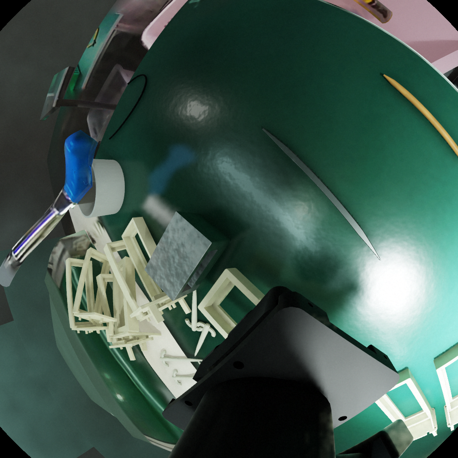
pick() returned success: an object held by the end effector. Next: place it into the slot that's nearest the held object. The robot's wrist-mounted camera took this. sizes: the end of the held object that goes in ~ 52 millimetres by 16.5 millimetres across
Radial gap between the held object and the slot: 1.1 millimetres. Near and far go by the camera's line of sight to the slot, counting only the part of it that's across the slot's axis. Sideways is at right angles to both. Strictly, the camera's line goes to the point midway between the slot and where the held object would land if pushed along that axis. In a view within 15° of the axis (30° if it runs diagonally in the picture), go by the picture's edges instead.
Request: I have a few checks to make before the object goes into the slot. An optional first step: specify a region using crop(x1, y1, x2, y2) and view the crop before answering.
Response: crop(160, 230, 280, 350)
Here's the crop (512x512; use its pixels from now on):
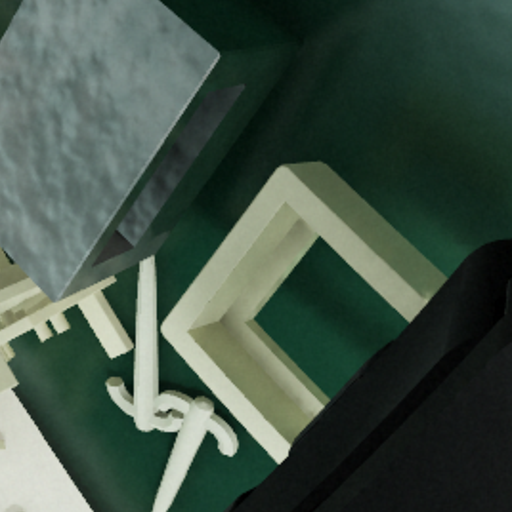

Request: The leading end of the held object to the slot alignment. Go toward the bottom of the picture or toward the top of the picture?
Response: Up

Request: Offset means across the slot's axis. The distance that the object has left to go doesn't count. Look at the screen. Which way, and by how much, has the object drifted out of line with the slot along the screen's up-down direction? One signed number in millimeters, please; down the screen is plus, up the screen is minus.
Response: +0.7 mm

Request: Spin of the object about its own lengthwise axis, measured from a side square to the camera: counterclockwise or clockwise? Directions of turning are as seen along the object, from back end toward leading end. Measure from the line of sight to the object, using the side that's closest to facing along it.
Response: Counterclockwise

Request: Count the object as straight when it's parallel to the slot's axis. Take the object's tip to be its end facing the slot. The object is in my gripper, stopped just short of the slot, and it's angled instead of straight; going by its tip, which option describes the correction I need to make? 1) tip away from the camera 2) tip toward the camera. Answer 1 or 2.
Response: 2

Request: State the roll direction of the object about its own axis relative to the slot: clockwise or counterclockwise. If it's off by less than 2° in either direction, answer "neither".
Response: neither

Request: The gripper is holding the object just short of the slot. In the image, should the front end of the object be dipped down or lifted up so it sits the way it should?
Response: down

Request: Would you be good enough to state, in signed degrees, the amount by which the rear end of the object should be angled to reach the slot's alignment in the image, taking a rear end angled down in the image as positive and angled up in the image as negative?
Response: -4.5°

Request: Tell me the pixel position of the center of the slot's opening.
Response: (167, 177)

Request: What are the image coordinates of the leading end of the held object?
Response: (237, 245)

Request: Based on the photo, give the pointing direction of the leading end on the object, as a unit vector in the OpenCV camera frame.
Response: [-0.67, -0.58, 0.47]

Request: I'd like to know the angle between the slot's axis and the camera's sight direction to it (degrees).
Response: 73.8°

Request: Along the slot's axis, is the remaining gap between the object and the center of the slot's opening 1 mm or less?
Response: No

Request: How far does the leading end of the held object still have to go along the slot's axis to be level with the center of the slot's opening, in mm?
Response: 22.5 mm

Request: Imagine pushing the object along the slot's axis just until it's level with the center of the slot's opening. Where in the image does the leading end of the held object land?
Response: (165, 180)
